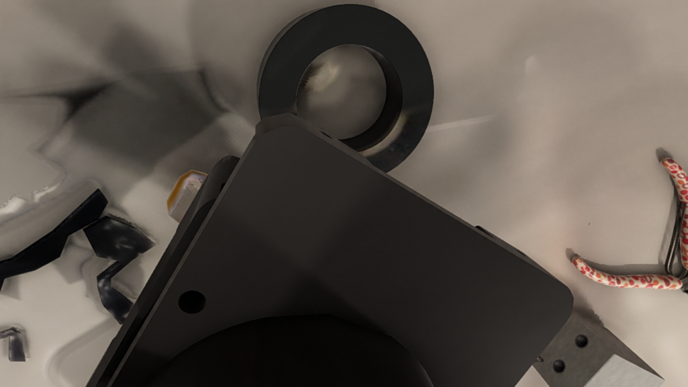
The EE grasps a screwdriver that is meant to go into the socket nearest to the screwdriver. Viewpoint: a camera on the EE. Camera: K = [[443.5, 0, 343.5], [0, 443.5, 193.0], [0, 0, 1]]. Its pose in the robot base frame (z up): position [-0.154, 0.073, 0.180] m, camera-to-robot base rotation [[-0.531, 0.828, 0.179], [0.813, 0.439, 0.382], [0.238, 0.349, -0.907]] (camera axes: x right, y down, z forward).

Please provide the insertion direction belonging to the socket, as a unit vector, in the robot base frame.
[0.00, 1.00, 0.00]
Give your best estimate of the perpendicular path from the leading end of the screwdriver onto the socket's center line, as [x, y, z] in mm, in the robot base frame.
[-0.8, 0.0, -0.2]
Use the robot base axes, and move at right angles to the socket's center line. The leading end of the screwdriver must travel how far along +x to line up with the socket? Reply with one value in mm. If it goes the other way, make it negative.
-0.8
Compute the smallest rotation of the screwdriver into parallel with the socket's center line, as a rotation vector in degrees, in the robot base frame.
[0, 0, 0]
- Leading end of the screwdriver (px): (542, 360)
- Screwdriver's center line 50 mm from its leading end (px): (476, 329)
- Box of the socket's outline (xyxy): [553, 360, 564, 372]
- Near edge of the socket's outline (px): (564, 368)
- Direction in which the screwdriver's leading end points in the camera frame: [0.81, 0.44, 0.38]
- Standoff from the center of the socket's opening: 12.9 mm
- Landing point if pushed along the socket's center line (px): (558, 367)
